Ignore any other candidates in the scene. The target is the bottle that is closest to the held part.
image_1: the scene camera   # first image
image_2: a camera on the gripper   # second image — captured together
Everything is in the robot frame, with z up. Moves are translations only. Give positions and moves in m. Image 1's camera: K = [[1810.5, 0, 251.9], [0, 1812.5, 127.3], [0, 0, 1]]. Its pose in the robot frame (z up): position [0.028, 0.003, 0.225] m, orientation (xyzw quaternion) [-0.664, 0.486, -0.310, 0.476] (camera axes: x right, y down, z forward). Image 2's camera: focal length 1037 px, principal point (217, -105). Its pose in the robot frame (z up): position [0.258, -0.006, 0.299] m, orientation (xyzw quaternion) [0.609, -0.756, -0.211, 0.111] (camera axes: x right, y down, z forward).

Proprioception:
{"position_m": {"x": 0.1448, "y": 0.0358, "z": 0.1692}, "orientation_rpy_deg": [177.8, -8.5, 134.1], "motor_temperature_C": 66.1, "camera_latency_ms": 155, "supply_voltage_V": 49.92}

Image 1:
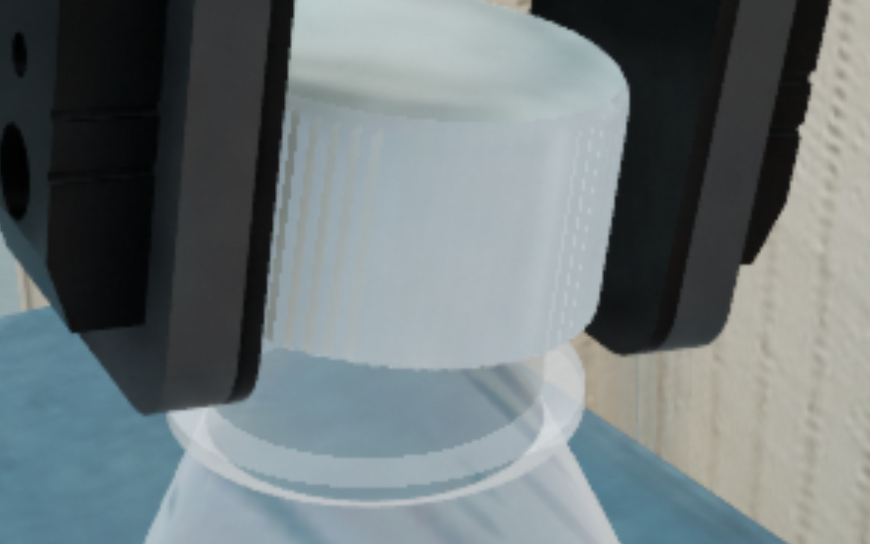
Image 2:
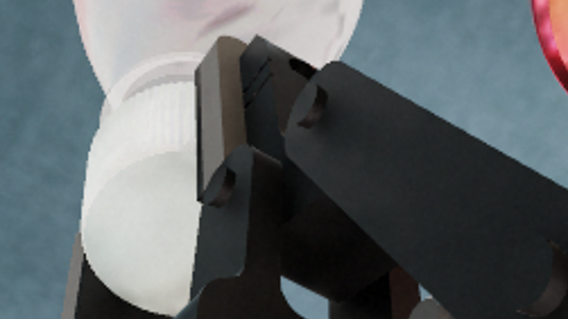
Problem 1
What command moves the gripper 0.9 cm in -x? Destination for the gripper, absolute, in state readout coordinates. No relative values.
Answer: {"x": 0.1358, "y": 0.0358, "z": 0.1692}
